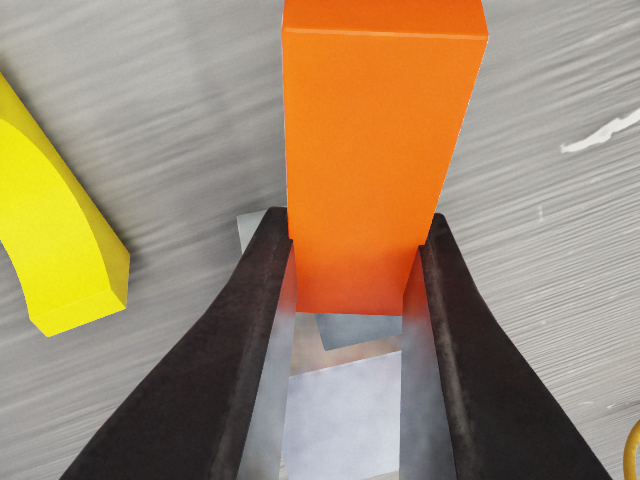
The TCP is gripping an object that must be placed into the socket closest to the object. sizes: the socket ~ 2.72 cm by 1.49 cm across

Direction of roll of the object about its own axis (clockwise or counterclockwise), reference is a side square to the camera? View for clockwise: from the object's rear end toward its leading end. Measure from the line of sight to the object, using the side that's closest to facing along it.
counterclockwise
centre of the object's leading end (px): (346, 289)
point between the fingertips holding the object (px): (352, 260)
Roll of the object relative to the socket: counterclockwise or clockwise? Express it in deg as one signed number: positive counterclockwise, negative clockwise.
-14
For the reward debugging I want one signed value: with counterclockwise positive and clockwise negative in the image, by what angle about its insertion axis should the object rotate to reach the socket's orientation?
14°
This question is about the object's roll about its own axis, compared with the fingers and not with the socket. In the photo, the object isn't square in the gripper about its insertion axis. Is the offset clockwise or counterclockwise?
Counterclockwise
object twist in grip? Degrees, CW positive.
-3°
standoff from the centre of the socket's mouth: 9.6 mm
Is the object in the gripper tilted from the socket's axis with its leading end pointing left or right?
left
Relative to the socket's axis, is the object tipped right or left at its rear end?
right
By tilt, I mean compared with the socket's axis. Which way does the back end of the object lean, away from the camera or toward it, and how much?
Toward the camera, 16 degrees.
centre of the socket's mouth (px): (371, 316)
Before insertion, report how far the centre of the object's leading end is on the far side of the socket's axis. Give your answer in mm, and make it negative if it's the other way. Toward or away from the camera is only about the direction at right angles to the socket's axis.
0.4
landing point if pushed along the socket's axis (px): (349, 316)
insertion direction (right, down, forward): [0.10, 0.76, 0.64]
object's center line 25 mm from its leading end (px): (354, 228)
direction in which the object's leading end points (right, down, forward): [-0.02, 0.56, 0.83]
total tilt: 17 degrees
